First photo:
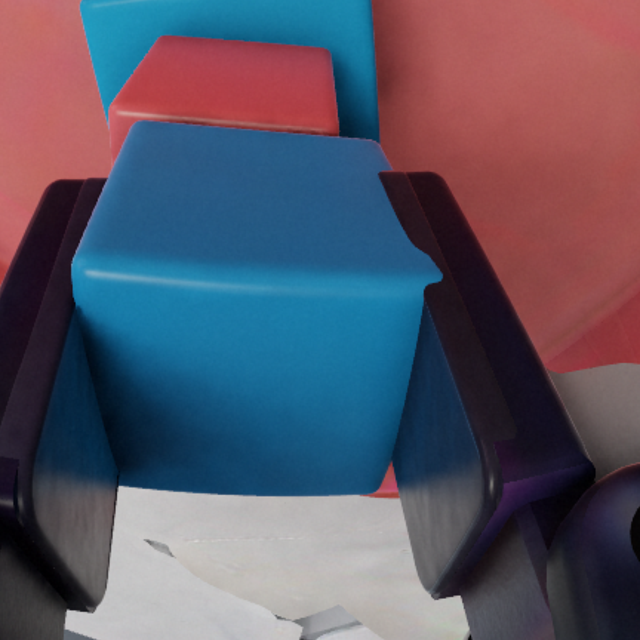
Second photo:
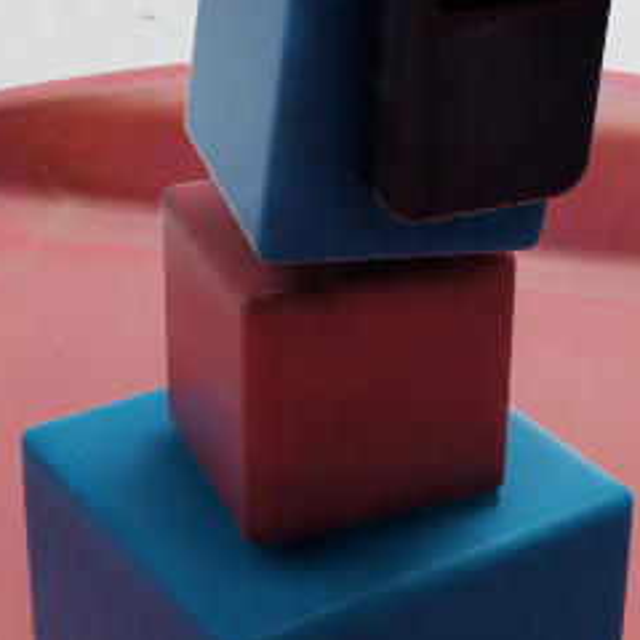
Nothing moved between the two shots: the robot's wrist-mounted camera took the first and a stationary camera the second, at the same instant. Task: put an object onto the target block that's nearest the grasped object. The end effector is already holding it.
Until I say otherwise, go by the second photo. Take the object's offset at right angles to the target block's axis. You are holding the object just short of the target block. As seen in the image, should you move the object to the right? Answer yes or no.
No
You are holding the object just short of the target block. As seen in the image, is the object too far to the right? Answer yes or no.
Yes
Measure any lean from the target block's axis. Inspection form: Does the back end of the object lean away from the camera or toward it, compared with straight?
The back end leans 3.1° toward the camera.
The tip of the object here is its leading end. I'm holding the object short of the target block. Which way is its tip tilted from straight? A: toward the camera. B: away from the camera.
B
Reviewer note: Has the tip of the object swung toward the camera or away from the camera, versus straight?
The tip has swung 3.1° away from the camera.
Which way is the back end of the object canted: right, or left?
It's canted right.
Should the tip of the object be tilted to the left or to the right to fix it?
The tip should be tilted to the right.
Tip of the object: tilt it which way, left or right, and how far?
7.0° to the right
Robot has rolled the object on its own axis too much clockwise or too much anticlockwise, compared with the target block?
clockwise
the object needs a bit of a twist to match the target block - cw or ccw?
ccw
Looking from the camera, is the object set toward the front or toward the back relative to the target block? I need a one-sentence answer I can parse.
It is set toward the front.
